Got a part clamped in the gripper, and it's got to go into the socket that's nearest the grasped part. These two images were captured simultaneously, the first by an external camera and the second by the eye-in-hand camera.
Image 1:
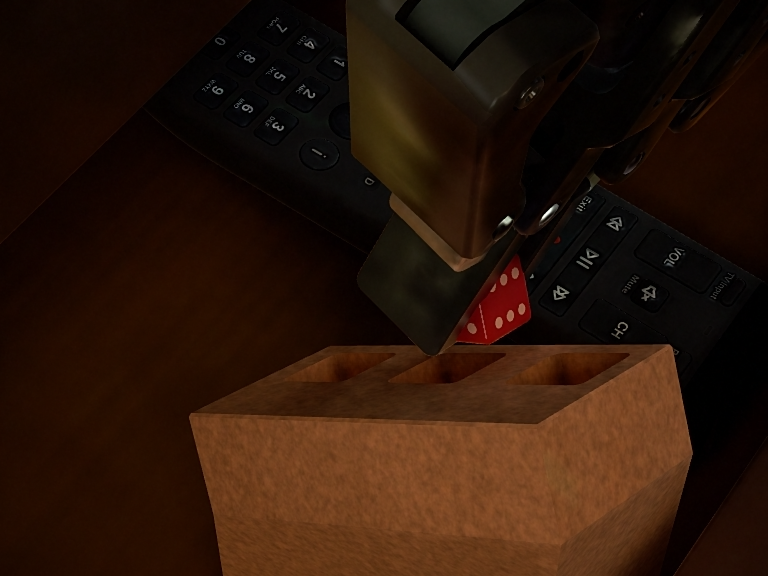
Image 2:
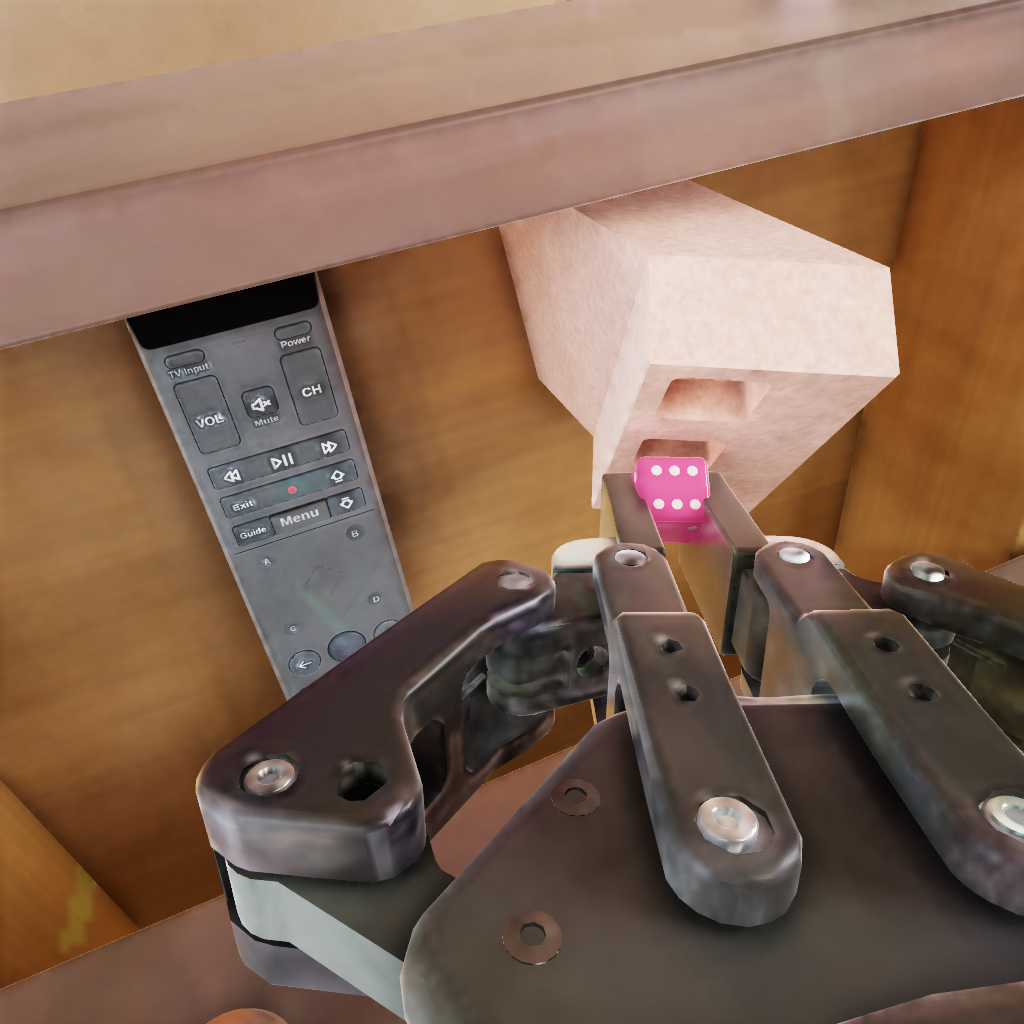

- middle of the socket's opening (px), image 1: [447, 367]
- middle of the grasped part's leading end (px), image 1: [483, 331]
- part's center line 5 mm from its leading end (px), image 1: [478, 306]
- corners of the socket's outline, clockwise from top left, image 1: [383, 382], [440, 352], [511, 352], [454, 383]
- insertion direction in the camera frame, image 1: [0.22, 0.96, 0.20]
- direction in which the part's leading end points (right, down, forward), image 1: [0.19, 0.94, 0.29]
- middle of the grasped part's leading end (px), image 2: [665, 468]
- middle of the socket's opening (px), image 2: [677, 455]
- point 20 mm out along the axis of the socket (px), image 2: [677, 545]
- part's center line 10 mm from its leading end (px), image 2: [668, 514]
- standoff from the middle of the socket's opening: 6 mm
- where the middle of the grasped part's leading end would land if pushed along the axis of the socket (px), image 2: [665, 441]
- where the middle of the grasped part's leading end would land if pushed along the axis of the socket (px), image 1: [490, 360]
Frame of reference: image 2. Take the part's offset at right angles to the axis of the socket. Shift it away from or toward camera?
Away
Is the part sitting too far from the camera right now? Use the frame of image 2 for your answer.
No
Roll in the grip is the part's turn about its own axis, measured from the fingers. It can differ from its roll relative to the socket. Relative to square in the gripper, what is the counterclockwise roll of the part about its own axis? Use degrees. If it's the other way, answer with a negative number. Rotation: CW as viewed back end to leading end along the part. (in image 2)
-2
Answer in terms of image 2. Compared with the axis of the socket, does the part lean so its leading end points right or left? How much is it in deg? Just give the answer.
4 degrees left
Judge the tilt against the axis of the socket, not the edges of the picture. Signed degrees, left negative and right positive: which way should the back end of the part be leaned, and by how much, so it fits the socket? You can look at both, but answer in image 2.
-4°
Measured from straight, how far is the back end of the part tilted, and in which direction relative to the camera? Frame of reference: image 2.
4°, toward the camera
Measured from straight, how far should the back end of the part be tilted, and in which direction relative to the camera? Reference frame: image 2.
4°, away from the camera
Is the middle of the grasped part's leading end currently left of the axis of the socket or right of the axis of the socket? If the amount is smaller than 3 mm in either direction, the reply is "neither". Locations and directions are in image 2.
neither
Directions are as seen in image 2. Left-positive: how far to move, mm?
-2 mm
